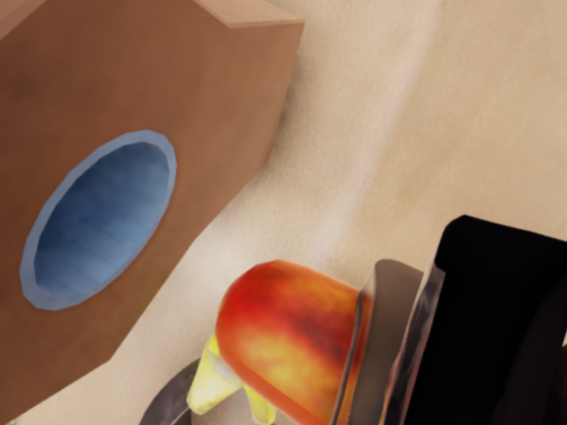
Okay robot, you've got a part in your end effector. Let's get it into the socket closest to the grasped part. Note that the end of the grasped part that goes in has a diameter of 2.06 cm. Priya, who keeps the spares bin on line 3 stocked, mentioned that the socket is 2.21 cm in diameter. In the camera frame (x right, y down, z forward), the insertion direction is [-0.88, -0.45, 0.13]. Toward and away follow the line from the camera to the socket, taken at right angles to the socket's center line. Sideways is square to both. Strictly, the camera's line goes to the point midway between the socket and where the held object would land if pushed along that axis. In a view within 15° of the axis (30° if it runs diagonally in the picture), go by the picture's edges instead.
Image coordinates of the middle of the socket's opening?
(111, 220)
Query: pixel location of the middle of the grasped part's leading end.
(230, 293)
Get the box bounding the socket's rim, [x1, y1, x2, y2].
[33, 142, 169, 297]
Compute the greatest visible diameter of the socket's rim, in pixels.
185 px
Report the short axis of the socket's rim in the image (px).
90 px
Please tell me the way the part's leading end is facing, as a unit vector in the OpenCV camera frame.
[-0.87, -0.46, 0.19]
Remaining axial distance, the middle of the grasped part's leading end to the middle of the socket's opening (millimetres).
15 mm
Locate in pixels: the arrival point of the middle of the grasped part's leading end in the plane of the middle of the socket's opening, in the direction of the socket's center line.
(150, 247)
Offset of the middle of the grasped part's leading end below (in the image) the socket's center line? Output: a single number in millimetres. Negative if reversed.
+1
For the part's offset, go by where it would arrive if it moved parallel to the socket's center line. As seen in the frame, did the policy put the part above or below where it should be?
Below
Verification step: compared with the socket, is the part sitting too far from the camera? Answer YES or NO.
YES
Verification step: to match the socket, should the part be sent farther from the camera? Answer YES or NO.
NO
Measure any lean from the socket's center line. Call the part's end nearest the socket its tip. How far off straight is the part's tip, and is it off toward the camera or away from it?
2.6°, away from the camera
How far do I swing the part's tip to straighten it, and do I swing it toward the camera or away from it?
2.6°, toward the camera
